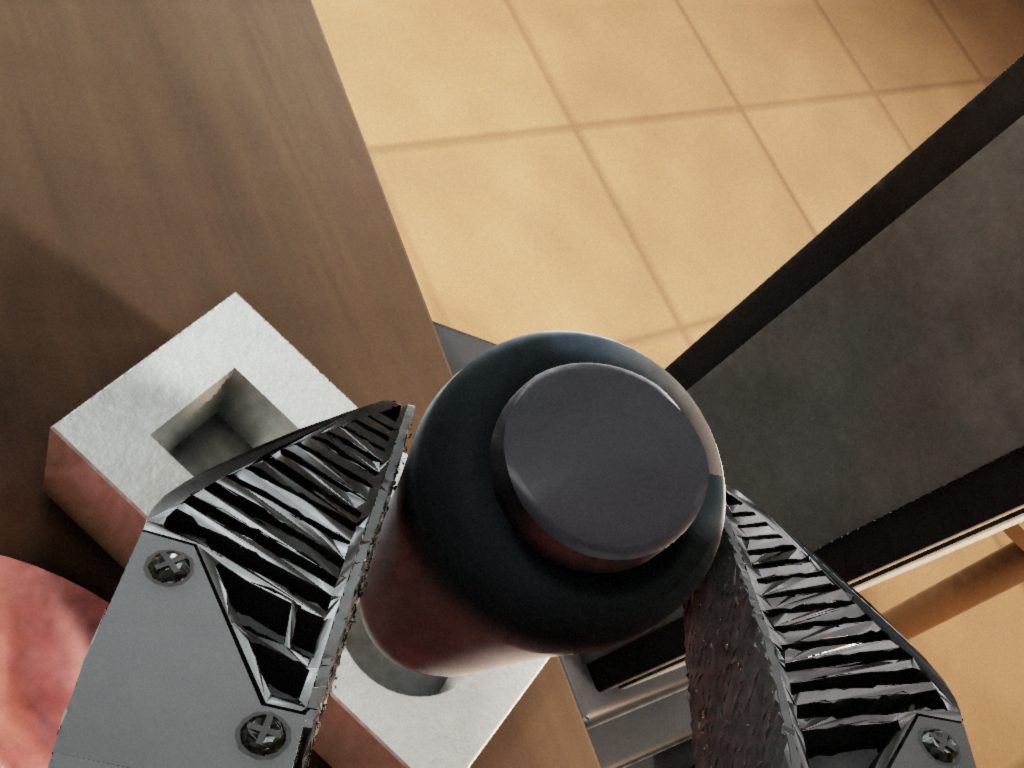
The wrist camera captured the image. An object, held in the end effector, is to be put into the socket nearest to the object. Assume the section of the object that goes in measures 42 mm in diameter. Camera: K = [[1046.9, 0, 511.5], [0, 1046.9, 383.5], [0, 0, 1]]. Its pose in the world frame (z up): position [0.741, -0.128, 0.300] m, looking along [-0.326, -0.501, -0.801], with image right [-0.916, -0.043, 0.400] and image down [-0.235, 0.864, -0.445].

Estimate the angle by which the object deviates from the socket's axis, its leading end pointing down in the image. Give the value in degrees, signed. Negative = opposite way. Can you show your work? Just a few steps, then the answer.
Leading end at (432, 598)
50 mm back along its center line: (475, 563)
If it were straight, that would be at (511, 533)
The difference has a component of 33.1 px down in the image
At about 4.49 px/mm, that's 33.1 / 4.49 = 7.4 mm
Its rear end leans asin(7.4 / 50) = 9° that way, so its leading end points up in the image
Answer: -9

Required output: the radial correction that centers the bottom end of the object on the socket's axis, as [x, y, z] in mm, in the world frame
[-0.3, 0.1, 0.0]

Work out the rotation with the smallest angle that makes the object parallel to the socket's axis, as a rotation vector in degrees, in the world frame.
[9, -8, 0]
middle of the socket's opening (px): (417, 612)
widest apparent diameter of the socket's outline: 165 px
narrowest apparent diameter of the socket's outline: 151 px
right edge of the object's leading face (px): (504, 606)
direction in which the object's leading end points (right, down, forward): [-0.25, 0.34, 0.91]
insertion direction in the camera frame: [-0.40, 0.44, 0.80]

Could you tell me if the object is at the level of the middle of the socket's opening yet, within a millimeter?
no
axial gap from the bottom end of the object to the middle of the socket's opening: 12.7 mm
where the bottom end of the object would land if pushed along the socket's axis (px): (416, 612)
